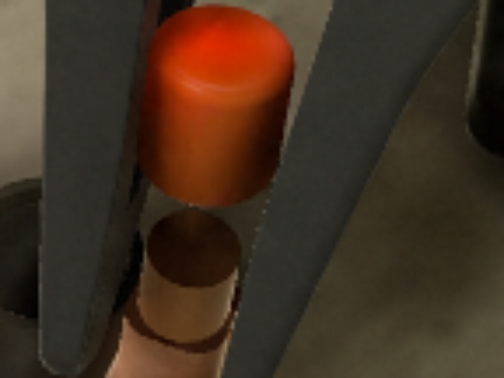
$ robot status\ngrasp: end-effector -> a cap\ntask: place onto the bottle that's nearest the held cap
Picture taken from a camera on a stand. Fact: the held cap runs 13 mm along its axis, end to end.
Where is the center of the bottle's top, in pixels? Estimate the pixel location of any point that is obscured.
(194, 248)

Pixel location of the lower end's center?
(205, 159)

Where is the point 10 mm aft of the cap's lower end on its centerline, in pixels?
(219, 76)

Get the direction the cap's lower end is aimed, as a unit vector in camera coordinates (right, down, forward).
[-0.15, 0.72, 0.68]

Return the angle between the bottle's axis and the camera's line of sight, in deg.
37 deg

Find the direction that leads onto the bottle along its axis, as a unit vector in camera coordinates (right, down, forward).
[-0.16, 0.67, 0.72]

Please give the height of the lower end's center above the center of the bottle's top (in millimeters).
16.1 mm

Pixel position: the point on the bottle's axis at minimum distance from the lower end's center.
(214, 140)

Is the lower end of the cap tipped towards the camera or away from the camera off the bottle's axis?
towards

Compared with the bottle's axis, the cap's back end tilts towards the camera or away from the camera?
away

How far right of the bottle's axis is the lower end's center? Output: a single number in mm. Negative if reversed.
-0.4

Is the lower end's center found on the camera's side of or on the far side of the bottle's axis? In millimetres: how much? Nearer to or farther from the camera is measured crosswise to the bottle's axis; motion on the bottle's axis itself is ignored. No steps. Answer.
camera's side, 2.4 mm
